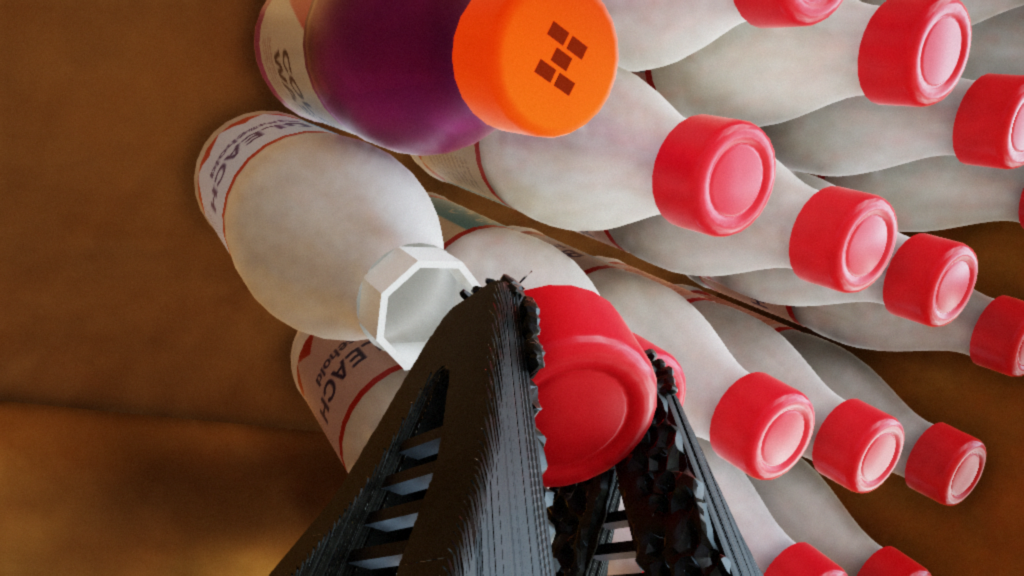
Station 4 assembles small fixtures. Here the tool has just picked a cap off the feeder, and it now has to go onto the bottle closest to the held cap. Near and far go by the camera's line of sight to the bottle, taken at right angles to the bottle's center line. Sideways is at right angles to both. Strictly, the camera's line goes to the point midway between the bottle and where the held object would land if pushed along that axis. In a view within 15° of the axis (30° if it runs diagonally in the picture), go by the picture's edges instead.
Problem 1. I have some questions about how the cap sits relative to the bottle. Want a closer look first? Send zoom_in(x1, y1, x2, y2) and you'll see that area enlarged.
zoom_in(300, 130, 730, 560)
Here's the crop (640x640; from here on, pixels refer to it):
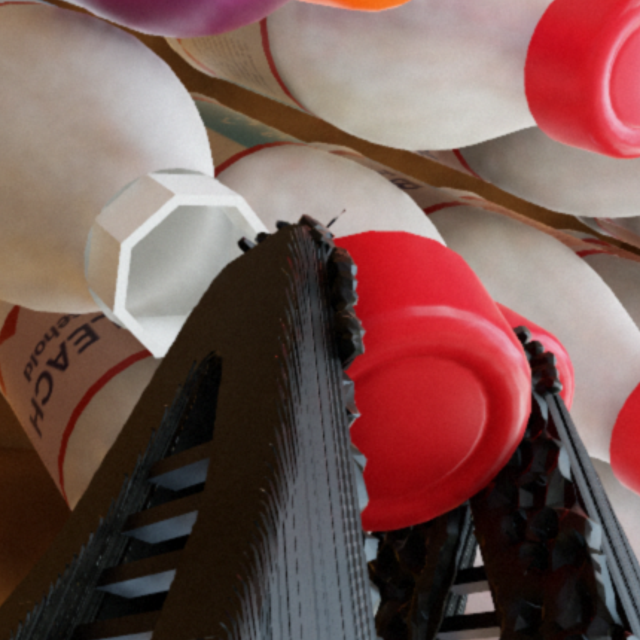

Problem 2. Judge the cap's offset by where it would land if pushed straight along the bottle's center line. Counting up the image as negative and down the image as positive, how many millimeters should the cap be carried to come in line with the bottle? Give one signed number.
+5.3 mm

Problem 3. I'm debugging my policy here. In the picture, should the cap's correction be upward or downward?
Downward

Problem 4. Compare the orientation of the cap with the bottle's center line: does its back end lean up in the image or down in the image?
Down

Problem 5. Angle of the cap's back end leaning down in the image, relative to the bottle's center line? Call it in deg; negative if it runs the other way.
18

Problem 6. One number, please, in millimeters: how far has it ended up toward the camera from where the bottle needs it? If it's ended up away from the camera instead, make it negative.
-3.4 mm

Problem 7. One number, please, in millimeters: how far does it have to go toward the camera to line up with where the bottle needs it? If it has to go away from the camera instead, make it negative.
+3.4 mm

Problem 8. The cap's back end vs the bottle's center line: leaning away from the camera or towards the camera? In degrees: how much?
Towards, 4 degrees
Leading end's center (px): (362, 346)
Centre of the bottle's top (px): (198, 276)
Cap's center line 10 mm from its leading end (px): (390, 404)
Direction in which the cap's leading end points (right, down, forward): [-0.24, -0.49, 0.84]
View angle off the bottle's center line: 31 degrees
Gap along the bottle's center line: 31.1 mm
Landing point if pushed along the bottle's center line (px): (240, 258)
